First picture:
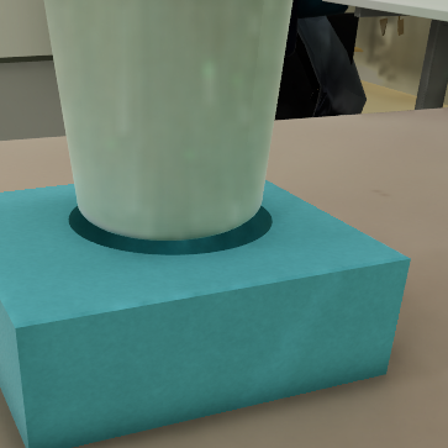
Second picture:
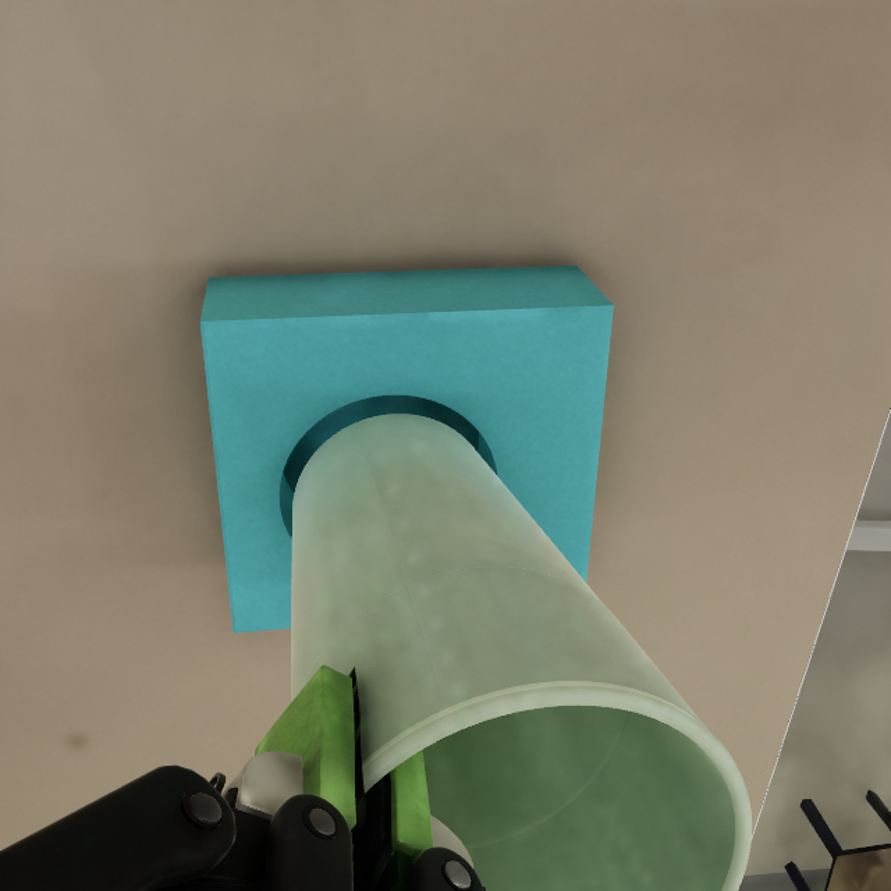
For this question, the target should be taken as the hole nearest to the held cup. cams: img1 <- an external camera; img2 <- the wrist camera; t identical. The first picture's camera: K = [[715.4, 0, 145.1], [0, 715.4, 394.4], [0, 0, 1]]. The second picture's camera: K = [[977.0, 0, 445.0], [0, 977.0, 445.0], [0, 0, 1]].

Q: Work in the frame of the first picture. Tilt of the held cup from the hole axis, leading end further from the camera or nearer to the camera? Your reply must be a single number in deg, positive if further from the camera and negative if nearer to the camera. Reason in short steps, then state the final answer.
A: If it were straight, the held cup would be seen about 72° from end-on
It's seen about 67° from end-on
Its tail end leans 72 - 67 = 5° nearer to the camera, so its leading end points further from the camera
Answer: 5
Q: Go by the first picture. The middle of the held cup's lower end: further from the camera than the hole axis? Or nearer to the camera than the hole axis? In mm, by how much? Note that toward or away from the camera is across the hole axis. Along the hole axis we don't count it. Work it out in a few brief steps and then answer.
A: The first picture: leading end at (169, 203), hole at (170, 216)
The second picture: leading end at (392, 503), hole at (390, 495)
Let g be the gap along the axis, d the offset away from the first picture's camera, and s the offset to the right in the first picture
s ≈ -0.3 mm
In the first picture it looks 4.5 mm out along the axis: 0.95 g + 0.33 d = 4.5
In the second picture it looks -0.1 mm across the axis (right is positive): -0.55 d - 0.84 s = -0.1
Solving: g = 4.5 mm, d = 0.6 mm
Answer: Further, 0.6 mm
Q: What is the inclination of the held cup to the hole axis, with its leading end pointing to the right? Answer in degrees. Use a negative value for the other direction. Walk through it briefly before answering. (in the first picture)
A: Leading end at (169, 203)
50 mm back along its center line: (168, 50)
If it were straight, that would be at (172, 48)
The difference has a component of 3.5 px to the left
At about 3.17 px/mm, that's 3.5 / 3.17 = 1.1 mm
Its tail end leans asin(1.1 / 50) = 1° that way, so its leading end points to the right
Answer: 1
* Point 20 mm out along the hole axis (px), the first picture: (171, 159)
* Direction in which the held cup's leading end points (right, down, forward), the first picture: [0.03, 0.79, 0.61]
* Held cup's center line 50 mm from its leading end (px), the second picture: (420, 582)
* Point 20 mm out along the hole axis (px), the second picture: (397, 526)
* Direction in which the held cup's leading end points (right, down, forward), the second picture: [-0.21, -0.39, 0.90]
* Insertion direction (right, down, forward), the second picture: [-0.16, -0.46, 0.88]
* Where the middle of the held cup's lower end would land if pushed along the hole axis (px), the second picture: (390, 496)
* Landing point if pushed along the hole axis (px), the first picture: (169, 215)
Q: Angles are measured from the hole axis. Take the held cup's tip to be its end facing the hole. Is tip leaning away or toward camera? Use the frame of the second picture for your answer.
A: away
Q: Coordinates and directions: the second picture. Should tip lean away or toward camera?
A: toward
